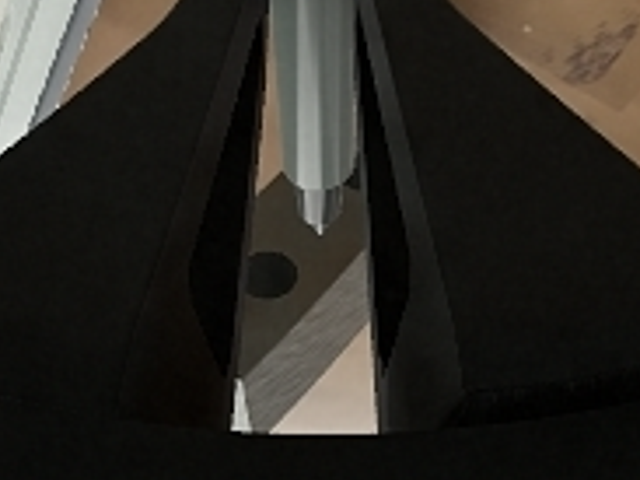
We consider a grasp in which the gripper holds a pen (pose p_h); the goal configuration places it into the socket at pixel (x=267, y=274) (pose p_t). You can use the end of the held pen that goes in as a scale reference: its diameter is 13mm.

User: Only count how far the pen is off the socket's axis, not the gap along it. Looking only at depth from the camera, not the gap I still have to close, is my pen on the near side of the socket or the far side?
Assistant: It's on the near side.
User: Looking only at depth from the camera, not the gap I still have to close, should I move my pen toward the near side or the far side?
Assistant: Toward the far side.
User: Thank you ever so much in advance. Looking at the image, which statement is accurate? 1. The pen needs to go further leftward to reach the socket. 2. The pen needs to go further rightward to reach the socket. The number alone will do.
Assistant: 1
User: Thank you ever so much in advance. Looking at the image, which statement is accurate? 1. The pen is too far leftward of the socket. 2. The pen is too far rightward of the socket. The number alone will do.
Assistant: 2
